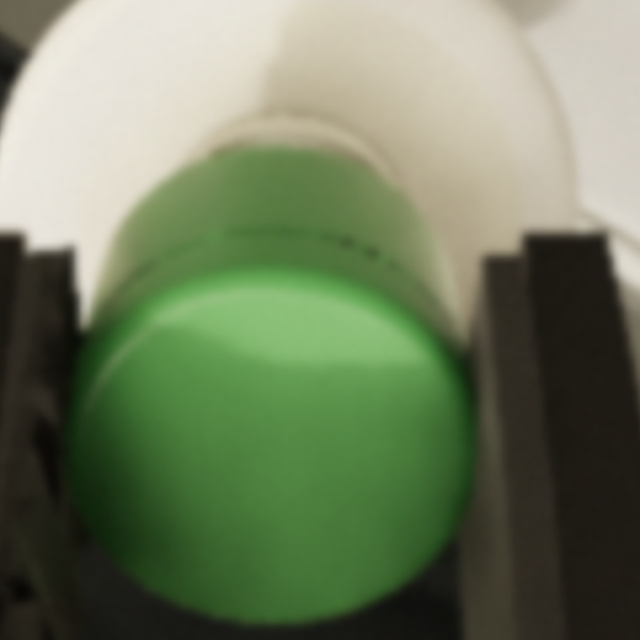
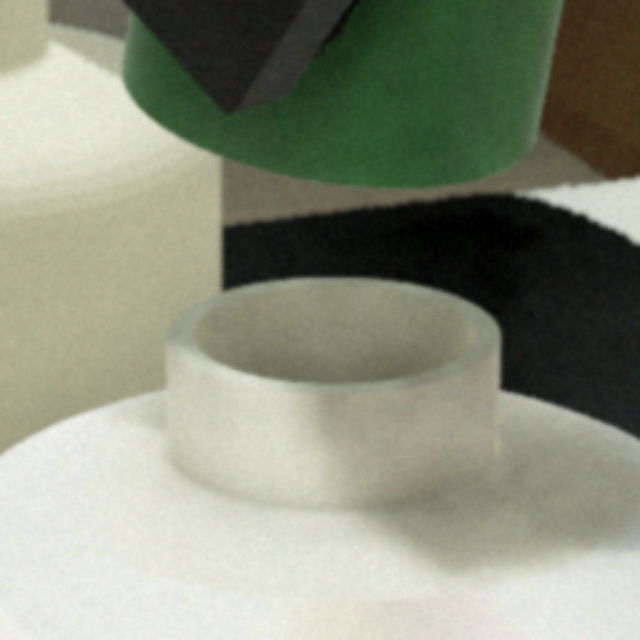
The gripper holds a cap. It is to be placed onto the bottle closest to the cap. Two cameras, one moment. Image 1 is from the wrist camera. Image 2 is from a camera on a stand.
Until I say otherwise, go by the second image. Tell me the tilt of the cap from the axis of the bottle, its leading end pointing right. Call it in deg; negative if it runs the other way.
-8
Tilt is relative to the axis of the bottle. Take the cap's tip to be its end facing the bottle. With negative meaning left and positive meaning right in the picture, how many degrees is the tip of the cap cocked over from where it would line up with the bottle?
-8°
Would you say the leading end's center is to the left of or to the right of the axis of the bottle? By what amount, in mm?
0.4 mm left
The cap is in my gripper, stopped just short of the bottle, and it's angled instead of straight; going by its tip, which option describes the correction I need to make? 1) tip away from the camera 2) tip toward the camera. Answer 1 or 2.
2
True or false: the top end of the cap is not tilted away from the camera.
True
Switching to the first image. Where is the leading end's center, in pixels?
(275, 311)
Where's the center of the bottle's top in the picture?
(283, 258)
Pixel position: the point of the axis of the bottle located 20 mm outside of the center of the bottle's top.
(279, 317)
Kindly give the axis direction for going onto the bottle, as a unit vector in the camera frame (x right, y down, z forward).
[0.04, -0.18, 0.98]
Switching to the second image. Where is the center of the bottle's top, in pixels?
(332, 330)
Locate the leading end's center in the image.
(329, 102)
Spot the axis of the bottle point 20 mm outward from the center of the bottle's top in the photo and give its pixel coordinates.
(334, 85)
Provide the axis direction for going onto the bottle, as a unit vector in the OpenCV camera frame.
[0.00, 0.96, 0.27]
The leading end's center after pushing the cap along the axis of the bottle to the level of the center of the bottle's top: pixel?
(327, 331)
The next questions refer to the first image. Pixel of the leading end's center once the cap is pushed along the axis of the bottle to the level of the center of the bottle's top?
(279, 256)
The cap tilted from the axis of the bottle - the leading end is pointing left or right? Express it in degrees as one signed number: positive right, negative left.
-1
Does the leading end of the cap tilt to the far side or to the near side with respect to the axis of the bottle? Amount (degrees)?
10° to the near side
